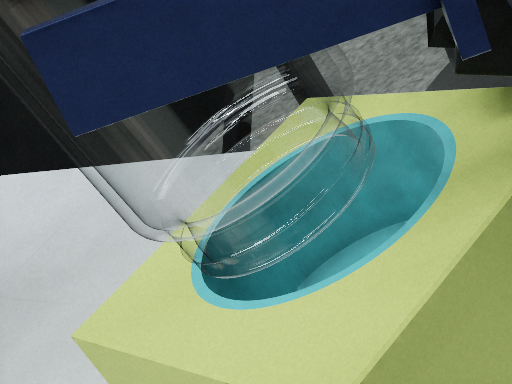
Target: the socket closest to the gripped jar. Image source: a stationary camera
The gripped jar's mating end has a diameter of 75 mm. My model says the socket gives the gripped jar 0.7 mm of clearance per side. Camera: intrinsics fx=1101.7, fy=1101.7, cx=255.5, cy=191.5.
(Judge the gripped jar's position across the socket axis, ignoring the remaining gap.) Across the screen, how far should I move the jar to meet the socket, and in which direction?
7.4 mm to the right
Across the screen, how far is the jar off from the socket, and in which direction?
7.4 mm to the left
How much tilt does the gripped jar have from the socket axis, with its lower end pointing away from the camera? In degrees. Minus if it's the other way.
-1
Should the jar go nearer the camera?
Yes
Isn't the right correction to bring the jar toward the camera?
Yes
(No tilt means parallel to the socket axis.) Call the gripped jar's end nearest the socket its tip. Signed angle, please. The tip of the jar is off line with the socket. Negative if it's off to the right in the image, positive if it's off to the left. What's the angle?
-5°
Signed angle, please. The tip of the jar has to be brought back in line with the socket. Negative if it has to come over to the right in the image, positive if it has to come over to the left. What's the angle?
5°
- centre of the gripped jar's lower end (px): (285, 202)
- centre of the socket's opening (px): (318, 204)
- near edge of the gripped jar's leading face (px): (310, 244)
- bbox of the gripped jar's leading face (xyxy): [198, 130, 376, 280]
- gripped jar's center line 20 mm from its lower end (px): (244, 150)
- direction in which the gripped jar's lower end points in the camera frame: [0.58, 0.72, 0.38]
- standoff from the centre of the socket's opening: 2.8 mm
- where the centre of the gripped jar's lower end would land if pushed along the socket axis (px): (290, 210)
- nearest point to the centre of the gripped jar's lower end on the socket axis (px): (313, 197)
